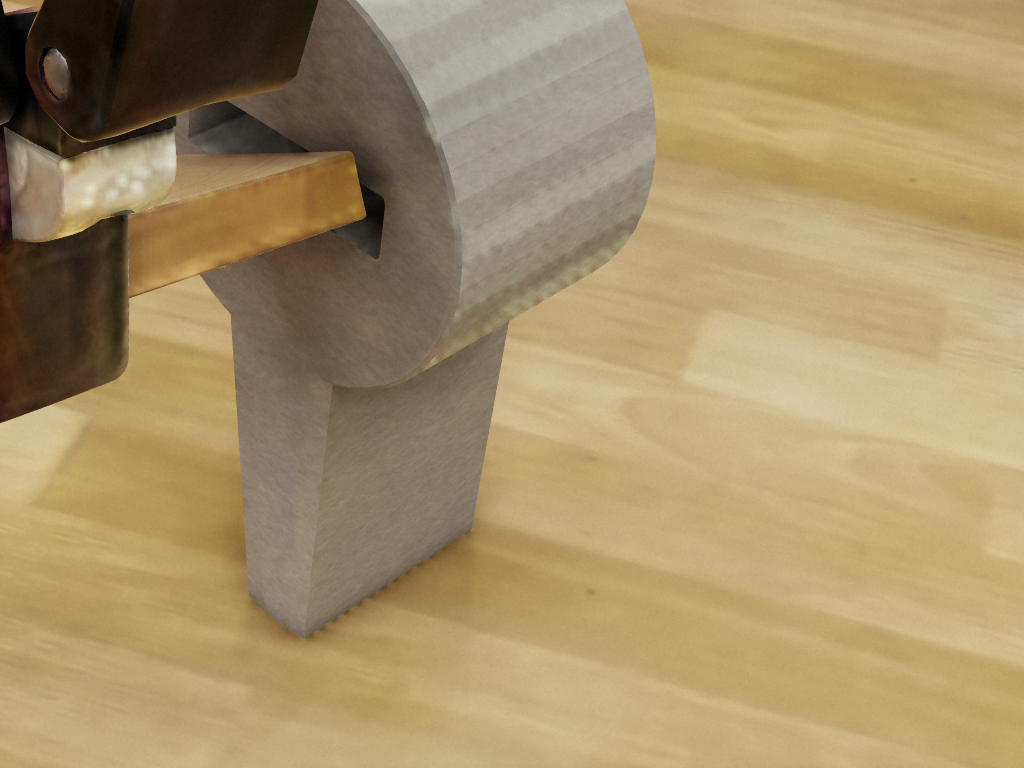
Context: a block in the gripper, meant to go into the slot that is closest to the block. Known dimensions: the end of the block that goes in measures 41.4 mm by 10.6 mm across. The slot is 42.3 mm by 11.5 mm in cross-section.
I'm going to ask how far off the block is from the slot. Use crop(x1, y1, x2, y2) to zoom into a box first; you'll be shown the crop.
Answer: crop(60, 0, 470, 410)
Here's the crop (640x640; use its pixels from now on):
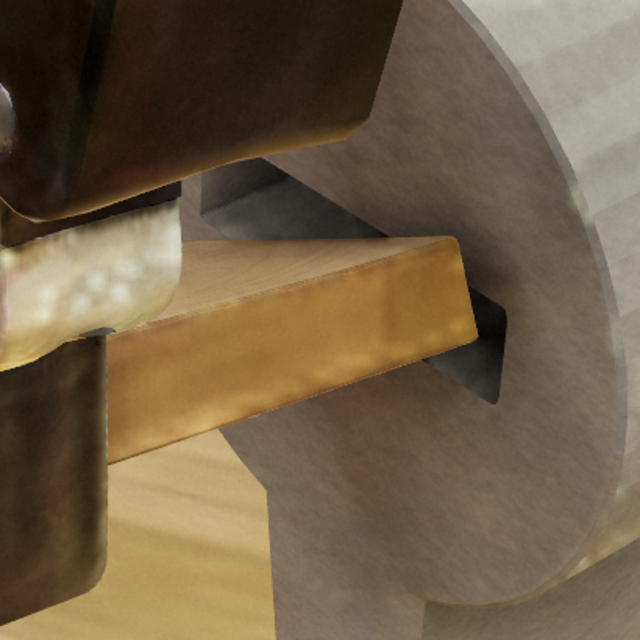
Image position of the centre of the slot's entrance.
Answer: (347, 262)
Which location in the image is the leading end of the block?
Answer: (335, 285)
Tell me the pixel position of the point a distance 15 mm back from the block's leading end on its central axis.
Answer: (209, 324)
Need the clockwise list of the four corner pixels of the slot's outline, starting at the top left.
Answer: (199, 118), (507, 309), (501, 413), (200, 219)
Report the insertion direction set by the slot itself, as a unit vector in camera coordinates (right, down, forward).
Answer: [0.68, -0.42, 0.60]
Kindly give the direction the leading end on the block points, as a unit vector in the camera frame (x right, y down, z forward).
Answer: [0.68, -0.29, 0.67]
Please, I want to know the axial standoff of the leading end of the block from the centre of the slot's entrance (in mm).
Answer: 4.2
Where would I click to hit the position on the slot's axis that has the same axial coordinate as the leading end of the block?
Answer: (313, 279)
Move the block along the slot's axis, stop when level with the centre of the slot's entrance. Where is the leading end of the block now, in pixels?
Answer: (369, 269)
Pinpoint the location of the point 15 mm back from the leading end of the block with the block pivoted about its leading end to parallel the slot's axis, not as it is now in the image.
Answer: (211, 345)
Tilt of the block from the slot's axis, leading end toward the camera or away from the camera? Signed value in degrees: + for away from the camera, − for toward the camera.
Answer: +4
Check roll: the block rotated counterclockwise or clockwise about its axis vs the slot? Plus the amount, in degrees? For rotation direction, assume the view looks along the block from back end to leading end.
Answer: 27 degrees counterclockwise
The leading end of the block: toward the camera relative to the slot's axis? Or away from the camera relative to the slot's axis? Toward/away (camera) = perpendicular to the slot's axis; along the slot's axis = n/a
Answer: toward
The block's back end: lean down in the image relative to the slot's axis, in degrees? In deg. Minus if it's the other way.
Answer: -7
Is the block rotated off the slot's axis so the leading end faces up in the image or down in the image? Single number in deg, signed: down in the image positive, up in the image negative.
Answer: +7
